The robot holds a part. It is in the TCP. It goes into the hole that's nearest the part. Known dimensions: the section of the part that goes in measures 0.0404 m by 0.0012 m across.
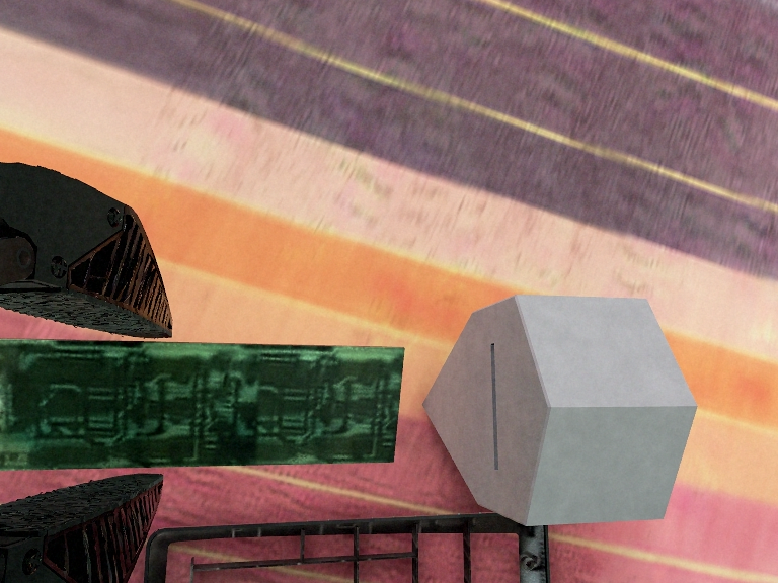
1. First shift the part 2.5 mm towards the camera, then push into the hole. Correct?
No. Turn the part 22 degrees counterclockwise, as seen from its tail end. Then make that move, and push it straight in.
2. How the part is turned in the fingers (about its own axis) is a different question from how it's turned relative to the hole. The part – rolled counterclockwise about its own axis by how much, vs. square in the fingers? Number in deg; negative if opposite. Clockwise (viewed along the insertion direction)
-21
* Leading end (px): [399, 405]
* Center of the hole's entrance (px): [494, 406]
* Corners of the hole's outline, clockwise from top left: [490, 343], [494, 343], [498, 471], [494, 470]
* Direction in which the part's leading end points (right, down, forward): [0.97, 0.04, 0.23]
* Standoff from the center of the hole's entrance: 32.6 mm
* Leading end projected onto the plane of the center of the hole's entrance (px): [491, 405]
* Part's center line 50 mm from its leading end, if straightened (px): [244, 406]
